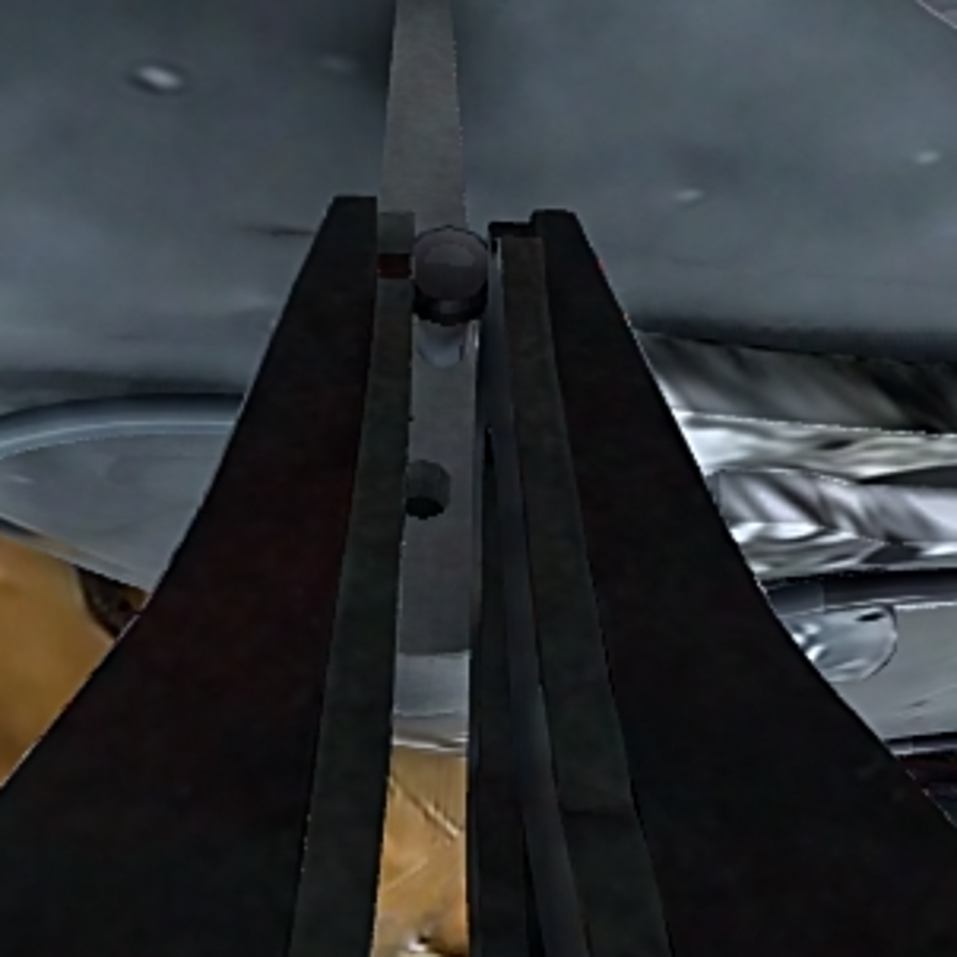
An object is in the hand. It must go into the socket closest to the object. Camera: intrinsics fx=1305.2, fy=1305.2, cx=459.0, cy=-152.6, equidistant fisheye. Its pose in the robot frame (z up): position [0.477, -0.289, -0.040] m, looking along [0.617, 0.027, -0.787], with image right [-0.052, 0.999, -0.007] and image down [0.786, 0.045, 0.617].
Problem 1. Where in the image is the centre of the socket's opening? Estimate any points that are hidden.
[421, 489]
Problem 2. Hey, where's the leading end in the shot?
[442, 346]
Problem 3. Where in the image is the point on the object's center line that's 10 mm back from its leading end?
[447, 282]
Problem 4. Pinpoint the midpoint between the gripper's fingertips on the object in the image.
[446, 257]
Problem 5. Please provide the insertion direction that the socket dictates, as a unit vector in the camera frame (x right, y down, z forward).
[-0.05, 0.79, 0.62]
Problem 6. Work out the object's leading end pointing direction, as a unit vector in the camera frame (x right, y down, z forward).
[-0.04, 0.74, 0.68]
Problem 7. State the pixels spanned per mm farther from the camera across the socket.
10.0
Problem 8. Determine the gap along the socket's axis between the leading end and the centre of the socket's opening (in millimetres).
26.0 mm
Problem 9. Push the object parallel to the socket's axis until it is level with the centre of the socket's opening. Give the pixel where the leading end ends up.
[430, 487]
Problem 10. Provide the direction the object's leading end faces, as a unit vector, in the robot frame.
[1.00, 0.01, -0.08]
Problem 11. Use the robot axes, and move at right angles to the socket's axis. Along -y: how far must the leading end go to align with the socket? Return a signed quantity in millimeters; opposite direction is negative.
0.7
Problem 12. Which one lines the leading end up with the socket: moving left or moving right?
left
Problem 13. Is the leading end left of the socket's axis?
no
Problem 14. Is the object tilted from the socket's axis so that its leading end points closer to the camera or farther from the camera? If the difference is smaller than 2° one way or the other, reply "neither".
farther
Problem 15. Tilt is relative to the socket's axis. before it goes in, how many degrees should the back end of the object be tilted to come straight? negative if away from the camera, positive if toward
-5°
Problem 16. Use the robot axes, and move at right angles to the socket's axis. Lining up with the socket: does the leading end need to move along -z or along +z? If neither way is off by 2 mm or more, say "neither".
neither
